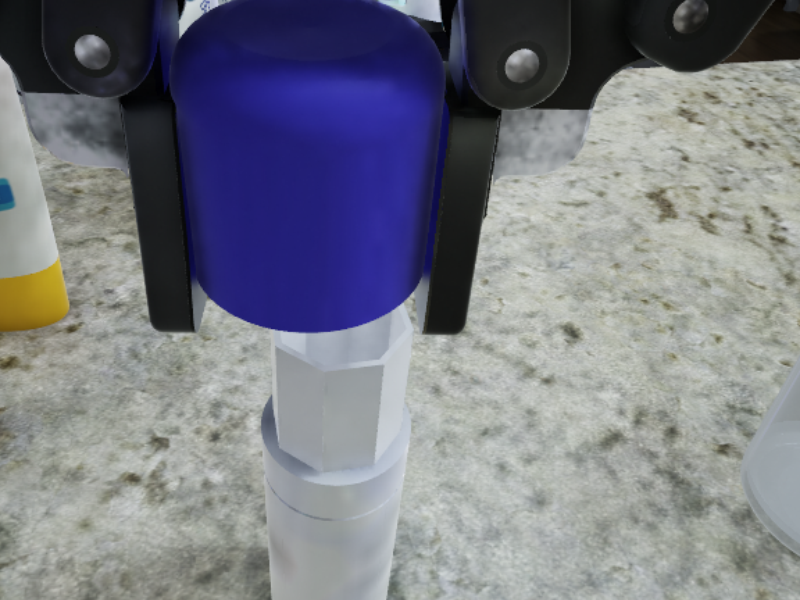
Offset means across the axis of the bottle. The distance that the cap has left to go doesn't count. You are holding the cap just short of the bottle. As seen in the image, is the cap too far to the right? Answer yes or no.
No
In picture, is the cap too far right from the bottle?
No
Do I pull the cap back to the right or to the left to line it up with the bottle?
right
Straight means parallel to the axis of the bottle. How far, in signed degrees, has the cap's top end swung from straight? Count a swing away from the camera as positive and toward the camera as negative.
-2°
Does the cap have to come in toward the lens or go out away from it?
out
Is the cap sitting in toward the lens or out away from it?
in
